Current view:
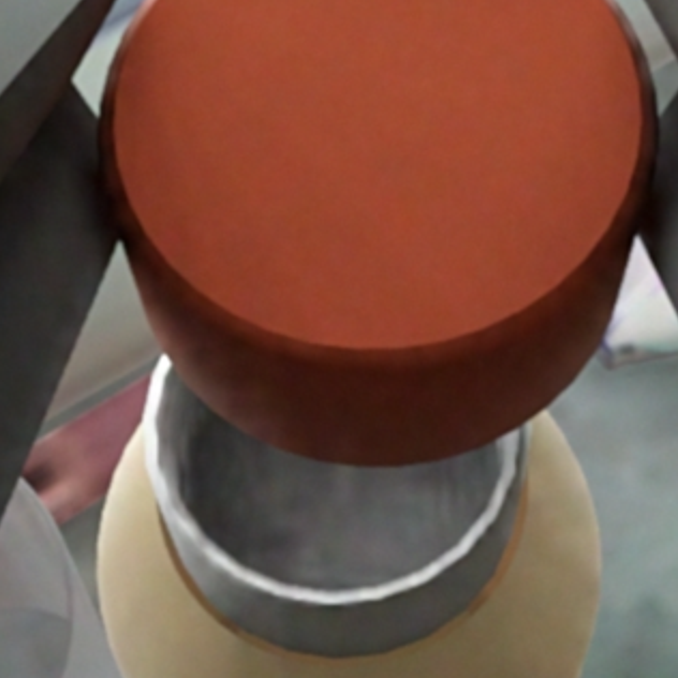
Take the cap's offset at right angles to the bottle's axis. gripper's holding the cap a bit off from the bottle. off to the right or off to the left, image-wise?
to the right
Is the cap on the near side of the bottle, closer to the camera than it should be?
No
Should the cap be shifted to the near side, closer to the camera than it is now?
Yes
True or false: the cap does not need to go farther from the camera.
True
